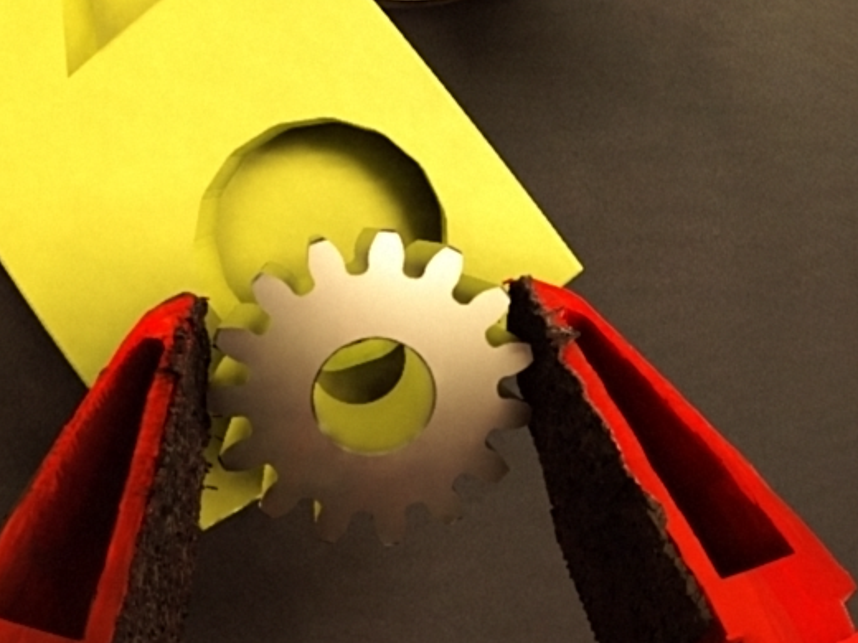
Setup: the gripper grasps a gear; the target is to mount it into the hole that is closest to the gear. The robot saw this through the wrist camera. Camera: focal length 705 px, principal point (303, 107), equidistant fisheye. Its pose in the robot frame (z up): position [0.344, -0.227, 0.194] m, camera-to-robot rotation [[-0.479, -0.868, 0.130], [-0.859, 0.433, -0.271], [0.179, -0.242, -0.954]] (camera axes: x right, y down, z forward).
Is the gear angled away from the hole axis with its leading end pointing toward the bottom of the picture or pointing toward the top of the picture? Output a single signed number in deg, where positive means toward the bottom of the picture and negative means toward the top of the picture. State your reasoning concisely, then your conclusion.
Leading end at (358, 359)
20 mm back along its center line: (370, 388)
If it were straight, that would be at (350, 399)
The difference has a component of 11.5 px toward the top of the picture
At about 7.05 px/mm, that's 11.5 / 7.05 = 1.6 mm
Its rear end leans asin(1.6 / 20) = 5° that way, so its leading end points toward the bottom of the picture
Final answer: 5
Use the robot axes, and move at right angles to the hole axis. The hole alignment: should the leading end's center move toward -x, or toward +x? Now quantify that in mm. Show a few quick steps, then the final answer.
Move to the right ≈ -7.0 mm, along [-0.48, -0.82, 0.30]
Move toward the bottom of the picture ≈ -17.3 mm, along [-0.88, 0.45, -0.17]
x: -7.0 × -0.48 + -17.3 × -0.88 = 18.6 mm
Final answer: 18.6 mm +x
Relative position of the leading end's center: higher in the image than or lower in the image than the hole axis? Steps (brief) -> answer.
Leading end at (358, 359), hole at (319, 246)
Gap along the axis ≈ 7.1 mm
Pushed straight in, it lands at (360, 347)
Its miss has a component of 100.7 px toward the bottom of the picture
Scale that way ≈ 5.81 px/mm
Offset = 100.7 / 5.81 = 17.3 mm
Final answer: Lower
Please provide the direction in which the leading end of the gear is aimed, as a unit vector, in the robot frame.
[-0.01, -0.20, -0.98]
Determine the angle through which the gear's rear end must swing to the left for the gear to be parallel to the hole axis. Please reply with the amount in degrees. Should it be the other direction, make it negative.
7
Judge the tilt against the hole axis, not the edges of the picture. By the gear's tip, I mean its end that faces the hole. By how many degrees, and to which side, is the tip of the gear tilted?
7° to the left
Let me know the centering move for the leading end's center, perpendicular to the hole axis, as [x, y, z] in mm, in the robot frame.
[18.6, -2.1, 0.8]
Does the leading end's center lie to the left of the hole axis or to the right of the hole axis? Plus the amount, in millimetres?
7.0 mm right
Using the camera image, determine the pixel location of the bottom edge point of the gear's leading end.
(356, 482)
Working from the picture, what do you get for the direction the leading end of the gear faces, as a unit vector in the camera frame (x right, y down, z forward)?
[0.00, 0.16, 0.99]
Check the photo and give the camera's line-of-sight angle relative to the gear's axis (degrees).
12
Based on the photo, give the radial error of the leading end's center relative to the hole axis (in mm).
18.7
